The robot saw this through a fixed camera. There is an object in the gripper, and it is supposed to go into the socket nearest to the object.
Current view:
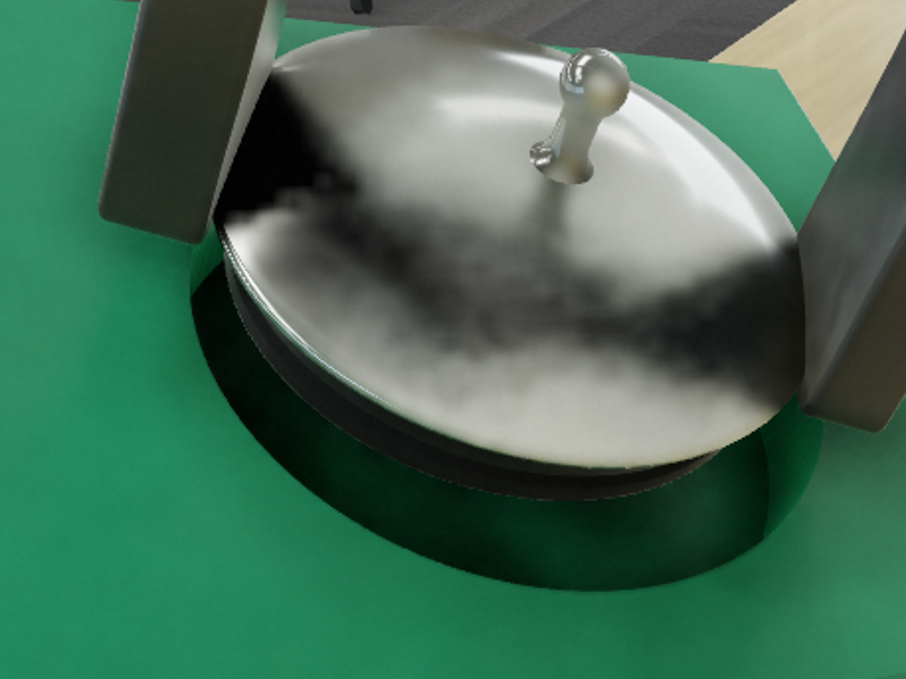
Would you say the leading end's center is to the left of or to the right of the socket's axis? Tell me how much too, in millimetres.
Left, 2.9 mm
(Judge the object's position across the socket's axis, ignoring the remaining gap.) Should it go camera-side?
Yes.
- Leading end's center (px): [510, 284]
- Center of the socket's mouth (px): [533, 317]
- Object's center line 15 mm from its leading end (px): [566, 151]
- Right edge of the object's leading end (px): [756, 388]
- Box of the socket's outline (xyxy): [192, 109, 822, 589]
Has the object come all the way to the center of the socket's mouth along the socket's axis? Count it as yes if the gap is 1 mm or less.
Yes
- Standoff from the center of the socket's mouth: 0.6 mm
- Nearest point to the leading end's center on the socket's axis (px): [536, 312]
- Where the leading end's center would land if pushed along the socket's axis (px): [508, 289]
